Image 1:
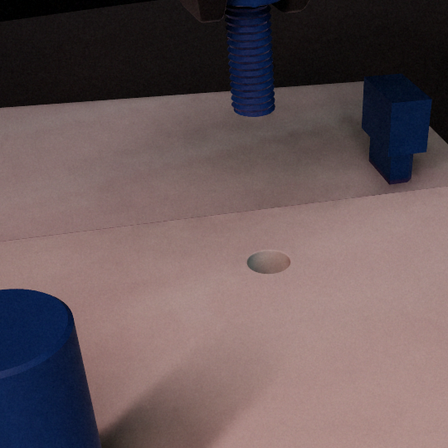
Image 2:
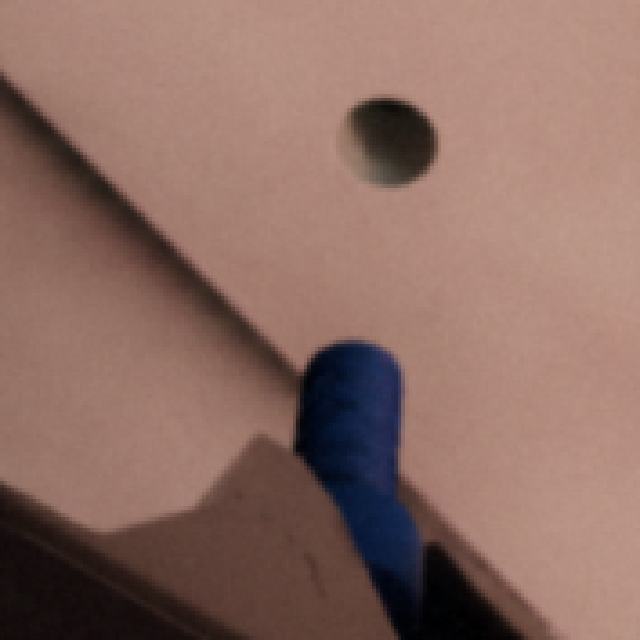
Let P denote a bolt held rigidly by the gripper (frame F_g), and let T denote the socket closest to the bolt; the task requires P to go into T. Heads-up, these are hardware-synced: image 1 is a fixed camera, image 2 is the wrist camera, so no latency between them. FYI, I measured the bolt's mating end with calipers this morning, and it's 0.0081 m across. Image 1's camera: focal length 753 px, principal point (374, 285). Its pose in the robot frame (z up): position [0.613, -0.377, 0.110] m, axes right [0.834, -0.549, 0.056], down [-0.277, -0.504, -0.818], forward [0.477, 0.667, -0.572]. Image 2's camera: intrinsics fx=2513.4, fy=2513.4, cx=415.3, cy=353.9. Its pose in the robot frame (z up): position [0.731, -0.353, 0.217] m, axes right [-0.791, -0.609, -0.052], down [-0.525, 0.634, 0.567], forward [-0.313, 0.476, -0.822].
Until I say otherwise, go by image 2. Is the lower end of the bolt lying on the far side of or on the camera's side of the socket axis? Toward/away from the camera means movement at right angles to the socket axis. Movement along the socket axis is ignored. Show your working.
Image 2: leading end at (353, 381), socket at (385, 144)
Image 1: leading end at (253, 108), socket at (268, 261)
Let g be the gap along the axis, d the offset away from image 2's camera, and s the offset to the right in image 2
s ≈ -0.3 mm
In image 2 it looks 19.0 mm out along the axis: 0.5 g + 0.87 d = 19.0
In image 1 it looks 29.0 mm out along the axis: 0.84 g + 0.3 d - 0.46 s = 29.0
Solving: g = 33.4 mm, d = 2.6 mm
So: Far side
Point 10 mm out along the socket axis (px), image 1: (267, 220)
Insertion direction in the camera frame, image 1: [-0.06, 0.82, 0.57]
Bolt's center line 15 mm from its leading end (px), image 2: (341, 499)
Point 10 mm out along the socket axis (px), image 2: (378, 201)
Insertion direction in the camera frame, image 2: [0.05, -0.57, 0.82]
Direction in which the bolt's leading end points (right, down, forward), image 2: [0.04, -0.58, 0.81]
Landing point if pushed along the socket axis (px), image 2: (379, 168)
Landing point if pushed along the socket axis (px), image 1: (259, 257)
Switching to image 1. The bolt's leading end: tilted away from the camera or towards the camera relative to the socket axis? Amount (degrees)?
0 degrees
